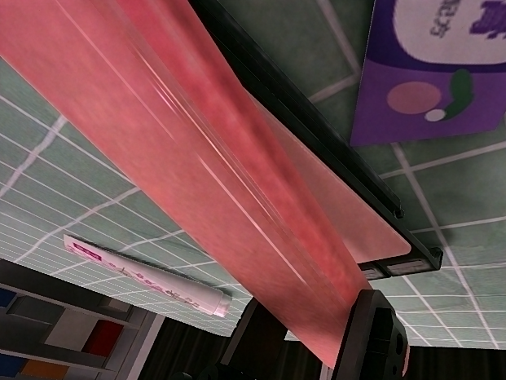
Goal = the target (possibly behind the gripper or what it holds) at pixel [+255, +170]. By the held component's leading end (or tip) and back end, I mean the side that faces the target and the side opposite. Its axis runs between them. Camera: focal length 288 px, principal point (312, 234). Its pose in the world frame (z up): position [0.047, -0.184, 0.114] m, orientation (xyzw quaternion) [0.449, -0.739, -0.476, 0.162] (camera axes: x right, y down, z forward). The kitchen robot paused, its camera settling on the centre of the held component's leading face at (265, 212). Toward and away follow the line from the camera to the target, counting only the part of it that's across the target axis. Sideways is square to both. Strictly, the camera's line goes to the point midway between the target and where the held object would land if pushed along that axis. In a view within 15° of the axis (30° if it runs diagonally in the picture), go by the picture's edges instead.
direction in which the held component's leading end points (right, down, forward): [0.37, -0.73, 0.58]
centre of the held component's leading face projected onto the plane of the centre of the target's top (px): (282, 162)
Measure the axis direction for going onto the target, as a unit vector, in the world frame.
[0.00, 0.00, -1.00]
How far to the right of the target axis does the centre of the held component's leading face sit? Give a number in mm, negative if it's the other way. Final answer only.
8.7
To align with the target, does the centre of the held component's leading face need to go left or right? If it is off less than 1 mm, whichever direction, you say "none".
left
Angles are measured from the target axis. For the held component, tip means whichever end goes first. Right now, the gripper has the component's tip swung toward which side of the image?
Right
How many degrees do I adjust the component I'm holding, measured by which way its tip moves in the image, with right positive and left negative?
-13°
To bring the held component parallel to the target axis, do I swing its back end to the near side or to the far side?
far side
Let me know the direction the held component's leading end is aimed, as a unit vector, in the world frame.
[-0.22, -0.09, -0.97]
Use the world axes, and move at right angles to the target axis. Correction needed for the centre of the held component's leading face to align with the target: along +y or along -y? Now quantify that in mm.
+y, 14.0 mm
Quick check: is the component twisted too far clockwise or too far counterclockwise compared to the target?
clockwise
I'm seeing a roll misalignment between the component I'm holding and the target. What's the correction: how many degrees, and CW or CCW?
10° CCW
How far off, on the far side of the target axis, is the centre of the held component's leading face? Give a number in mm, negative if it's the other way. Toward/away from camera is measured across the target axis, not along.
-11.0
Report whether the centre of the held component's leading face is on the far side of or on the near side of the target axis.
near side
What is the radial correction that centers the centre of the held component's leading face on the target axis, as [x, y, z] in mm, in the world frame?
[0.7, 14.0, 0.0]
